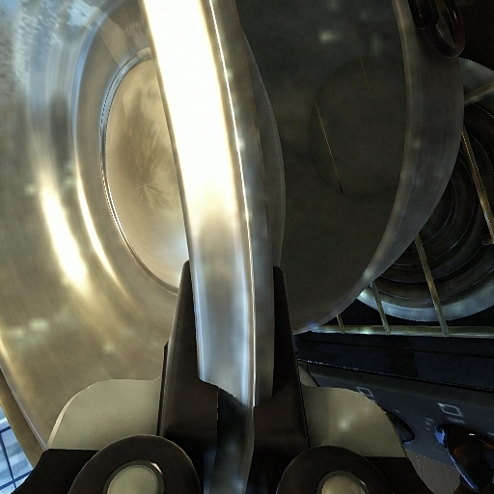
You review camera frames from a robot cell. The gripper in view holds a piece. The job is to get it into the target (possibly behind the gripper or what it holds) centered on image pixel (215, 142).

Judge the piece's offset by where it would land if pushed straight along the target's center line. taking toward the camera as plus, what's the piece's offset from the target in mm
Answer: -9.0 mm

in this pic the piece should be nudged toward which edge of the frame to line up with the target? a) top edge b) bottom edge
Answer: a

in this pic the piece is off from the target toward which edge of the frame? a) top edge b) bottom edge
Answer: b

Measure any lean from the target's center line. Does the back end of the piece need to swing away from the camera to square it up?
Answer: Yes

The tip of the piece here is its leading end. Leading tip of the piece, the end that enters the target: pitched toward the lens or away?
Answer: Away

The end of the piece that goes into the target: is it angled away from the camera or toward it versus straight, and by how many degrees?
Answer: Away from the camera, 8.4°
